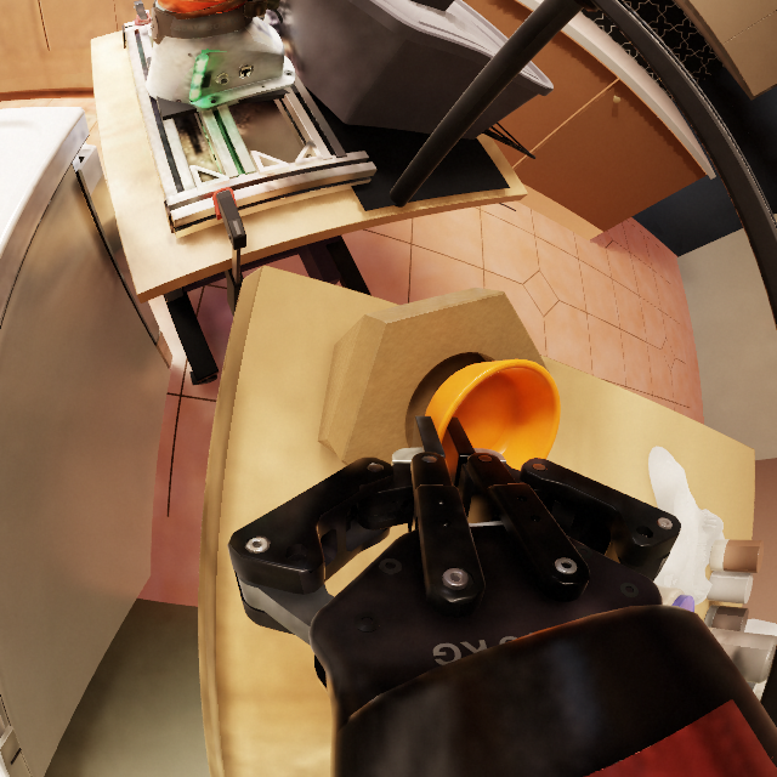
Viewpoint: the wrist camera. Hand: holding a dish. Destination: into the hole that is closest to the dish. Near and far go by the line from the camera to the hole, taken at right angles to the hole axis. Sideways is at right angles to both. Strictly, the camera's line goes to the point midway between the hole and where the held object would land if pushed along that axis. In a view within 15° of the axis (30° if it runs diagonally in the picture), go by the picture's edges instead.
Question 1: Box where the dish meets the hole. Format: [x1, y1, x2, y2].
[290, 290, 580, 580]
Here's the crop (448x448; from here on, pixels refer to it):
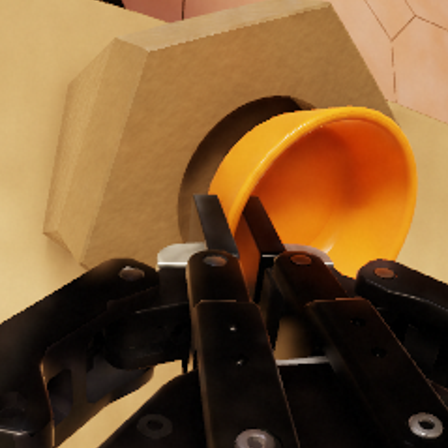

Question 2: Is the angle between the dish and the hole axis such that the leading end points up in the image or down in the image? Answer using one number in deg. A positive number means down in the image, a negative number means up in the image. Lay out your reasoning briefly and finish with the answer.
Leading end at [280, 197]
20 mm back along its center line: [316, 222]
If it were straight, that would be at [316, 221]
The difference has a component of 0.9 px down in the image
At about 3.22 px/mm, that's 0.9 / 3.22 = 0.3 mm
Its rear end leans asin(0.3 / 20) = 1° that way, so its leading end points up in the image
Answer: -1

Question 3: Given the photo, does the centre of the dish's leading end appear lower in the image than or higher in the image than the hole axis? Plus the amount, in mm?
higher, 1.1 mm

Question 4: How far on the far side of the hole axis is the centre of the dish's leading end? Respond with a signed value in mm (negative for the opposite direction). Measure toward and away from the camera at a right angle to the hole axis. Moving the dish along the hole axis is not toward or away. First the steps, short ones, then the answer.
Leading end at [280, 197], hole at [266, 192]
Gap along the axis ≈ 18.1 mm
Pushed straight in, it lands at [251, 179]
Its miss has a component of 18.9 px closer to the camera
Scale that way ≈ 2.08 px/mm
Offset = 18.9 / 2.08 = 9.1 mm
Answer: -9.1

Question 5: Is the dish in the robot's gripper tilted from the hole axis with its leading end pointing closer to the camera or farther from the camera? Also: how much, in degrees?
closer, 1 degree
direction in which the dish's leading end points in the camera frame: [-0.40, -0.32, 0.86]
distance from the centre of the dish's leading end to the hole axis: 9.2 mm
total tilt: 1 degree
